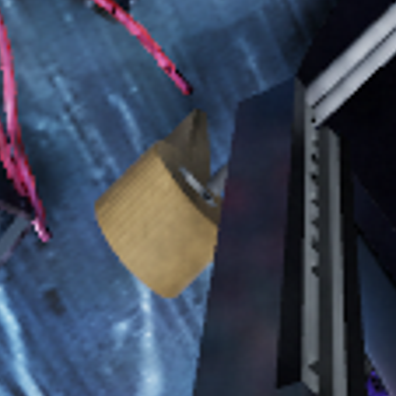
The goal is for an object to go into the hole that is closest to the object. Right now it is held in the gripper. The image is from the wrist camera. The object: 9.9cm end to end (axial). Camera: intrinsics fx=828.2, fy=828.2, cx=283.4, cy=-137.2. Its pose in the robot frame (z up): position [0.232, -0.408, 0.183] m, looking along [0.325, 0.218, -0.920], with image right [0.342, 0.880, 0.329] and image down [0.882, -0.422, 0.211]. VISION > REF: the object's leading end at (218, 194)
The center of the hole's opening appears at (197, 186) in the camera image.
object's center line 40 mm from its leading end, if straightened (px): (375, 38)
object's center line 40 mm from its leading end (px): (378, 41)
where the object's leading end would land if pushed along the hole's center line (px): (212, 200)
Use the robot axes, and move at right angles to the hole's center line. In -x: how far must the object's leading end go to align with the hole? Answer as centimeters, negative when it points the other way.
0.38
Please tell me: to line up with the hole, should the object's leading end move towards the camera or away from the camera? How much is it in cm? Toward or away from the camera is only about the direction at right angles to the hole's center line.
Hard to tell from this view: somewhere between 0.70 cm towards and 0.50 cm away. A closer look or another angle would help.
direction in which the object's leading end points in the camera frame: [-0.73, 0.69, -0.02]
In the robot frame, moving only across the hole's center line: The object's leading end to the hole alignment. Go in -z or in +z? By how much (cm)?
-z, 0.04 cm
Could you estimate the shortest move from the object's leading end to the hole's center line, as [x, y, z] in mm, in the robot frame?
[-3.8, -1.3, -0.4]
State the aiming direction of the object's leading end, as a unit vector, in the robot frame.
[0.35, -0.93, -0.07]
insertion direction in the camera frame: [-0.72, 0.68, -0.10]
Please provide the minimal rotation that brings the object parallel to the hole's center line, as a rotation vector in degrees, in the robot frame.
[-4, -1, -2]
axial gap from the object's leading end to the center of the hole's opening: 0.14 cm
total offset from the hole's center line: 0.41 cm
